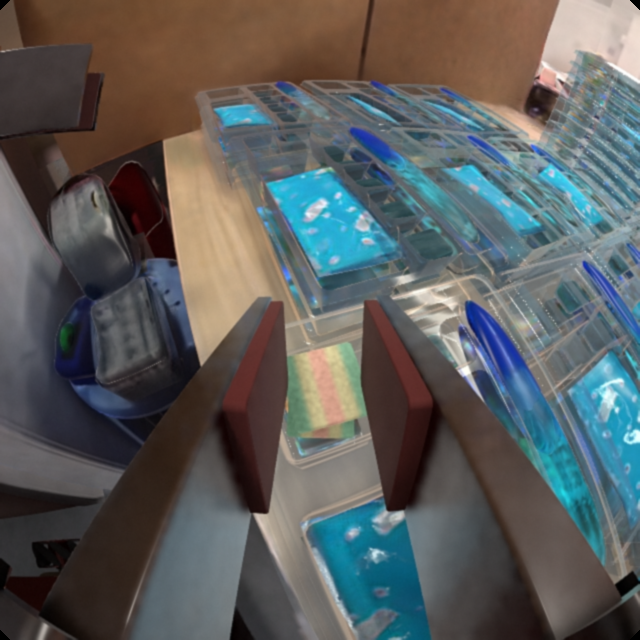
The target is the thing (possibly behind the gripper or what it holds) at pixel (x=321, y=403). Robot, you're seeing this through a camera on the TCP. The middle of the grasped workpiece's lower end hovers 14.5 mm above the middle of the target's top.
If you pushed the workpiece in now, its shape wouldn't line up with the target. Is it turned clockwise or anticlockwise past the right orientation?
It's turned anticlockwise past it.

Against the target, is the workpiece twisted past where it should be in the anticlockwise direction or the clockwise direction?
anticlockwise

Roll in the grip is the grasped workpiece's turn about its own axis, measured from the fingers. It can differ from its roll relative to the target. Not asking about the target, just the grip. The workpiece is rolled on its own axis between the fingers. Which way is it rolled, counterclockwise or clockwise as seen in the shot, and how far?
Counterclockwise, 15°

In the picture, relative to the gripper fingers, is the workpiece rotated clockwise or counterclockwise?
It's rotated counterclockwise.

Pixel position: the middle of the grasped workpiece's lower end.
x=325, y=387

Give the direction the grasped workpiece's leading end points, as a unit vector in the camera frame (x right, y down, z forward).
[0.00, 0.55, 0.83]

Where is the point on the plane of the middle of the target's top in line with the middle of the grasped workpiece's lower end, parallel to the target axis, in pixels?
x=321, y=404
